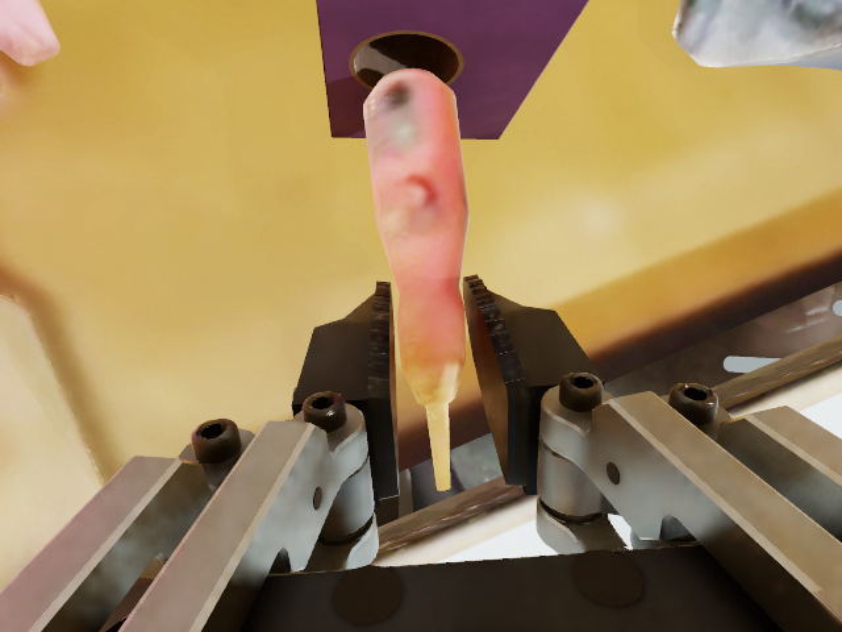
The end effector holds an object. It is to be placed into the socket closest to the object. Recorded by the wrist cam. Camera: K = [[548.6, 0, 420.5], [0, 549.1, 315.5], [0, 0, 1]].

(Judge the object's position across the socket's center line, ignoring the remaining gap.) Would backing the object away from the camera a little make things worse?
Yes

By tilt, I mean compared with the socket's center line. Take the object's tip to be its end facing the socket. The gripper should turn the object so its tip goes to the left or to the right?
So the tip goes to the right.

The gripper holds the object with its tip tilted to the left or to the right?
The tip is tilted to the left.

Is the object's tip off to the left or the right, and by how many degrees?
The left, 3.5°
